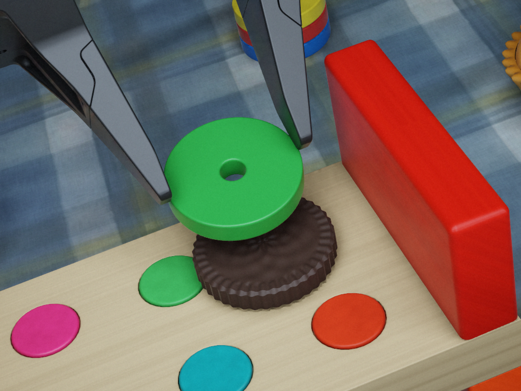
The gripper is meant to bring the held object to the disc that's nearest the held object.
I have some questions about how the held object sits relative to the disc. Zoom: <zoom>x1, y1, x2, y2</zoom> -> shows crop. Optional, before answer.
<zoom>120, 110, 400, 390</zoom>
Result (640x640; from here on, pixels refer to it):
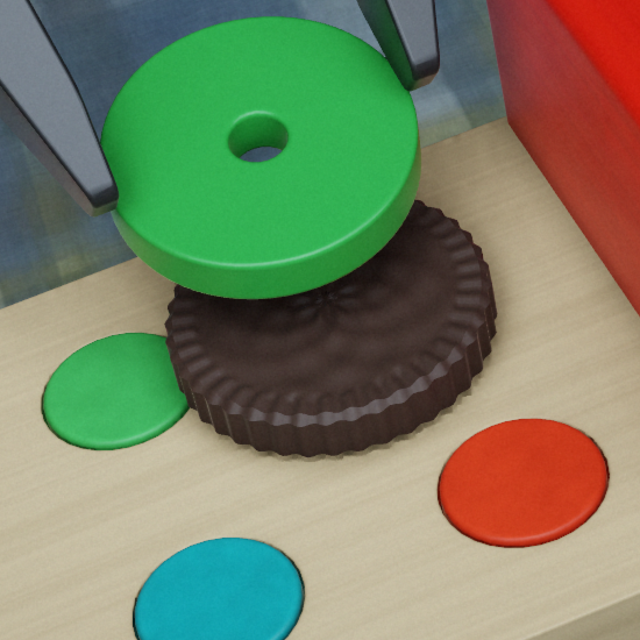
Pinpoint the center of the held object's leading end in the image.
x=264, y=172
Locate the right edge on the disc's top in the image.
x=481, y=254
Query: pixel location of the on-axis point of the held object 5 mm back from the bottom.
x=259, y=149
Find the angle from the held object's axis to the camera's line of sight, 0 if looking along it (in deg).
38°
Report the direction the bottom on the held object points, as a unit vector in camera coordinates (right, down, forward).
[0.10, 0.60, 0.79]
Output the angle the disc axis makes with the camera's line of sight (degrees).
47°
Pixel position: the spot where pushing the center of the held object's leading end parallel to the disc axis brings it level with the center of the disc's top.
x=286, y=256
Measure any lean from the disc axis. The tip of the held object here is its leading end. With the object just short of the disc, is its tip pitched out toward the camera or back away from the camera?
Back away from the camera
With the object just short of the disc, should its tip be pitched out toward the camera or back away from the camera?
Out toward the camera
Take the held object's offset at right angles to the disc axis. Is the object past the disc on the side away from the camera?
Yes
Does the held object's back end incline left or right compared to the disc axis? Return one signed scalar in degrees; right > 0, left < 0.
3
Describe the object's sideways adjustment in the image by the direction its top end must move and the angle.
Left, 3°
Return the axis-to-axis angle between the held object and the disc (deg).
12°
